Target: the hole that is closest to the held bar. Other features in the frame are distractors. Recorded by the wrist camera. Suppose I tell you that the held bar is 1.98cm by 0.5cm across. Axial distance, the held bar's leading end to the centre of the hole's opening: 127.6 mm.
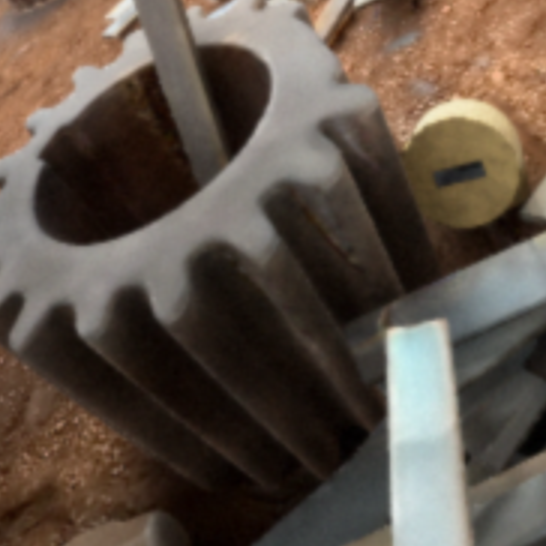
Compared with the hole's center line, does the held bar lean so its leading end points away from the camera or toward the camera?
Toward
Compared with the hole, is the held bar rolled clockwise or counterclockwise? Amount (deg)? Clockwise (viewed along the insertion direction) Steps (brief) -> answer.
Across its leading end, its midline runs from (387, 335) to (448, 324)
Matched to the hole, that would run from (388, 338) to (447, 321)
So it's rolled about 8° clockwise
Final answer: Clockwise, 8°
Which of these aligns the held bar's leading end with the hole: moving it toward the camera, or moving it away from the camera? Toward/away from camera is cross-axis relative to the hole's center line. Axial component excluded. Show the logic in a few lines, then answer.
Leading end at (417, 329), hole at (459, 174)
Gap along the axis ≈ 127.6 mm
Pushed straight in, it lands at (458, 185)
Its miss has a component of 11.0 px away from the camera
Scale that way ≈ 1.95 px/mm
Offset = 11.0 / 1.95 = 5.6 mm
Final answer: Toward
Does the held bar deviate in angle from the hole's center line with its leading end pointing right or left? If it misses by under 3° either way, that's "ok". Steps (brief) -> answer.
Leading end at (417, 329)
50 mm back along its center line: (427, 458)
If it were straight, that would be at (388, 433)
The difference has a component of 45.0 px right
At about 3.76 px/mm, that's 45.0 / 3.76 = 12.0 mm
Its back end leans asin(12.0 / 50) = 14° that way, so its leading end points left
Final answer: Left
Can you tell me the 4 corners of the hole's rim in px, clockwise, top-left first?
(433, 172), (480, 160), (484, 176), (439, 187)
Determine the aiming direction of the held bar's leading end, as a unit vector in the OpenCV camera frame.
[-0.05, -0.74, 0.67]
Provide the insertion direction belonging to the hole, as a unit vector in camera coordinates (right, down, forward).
[0.15, -0.59, 0.79]
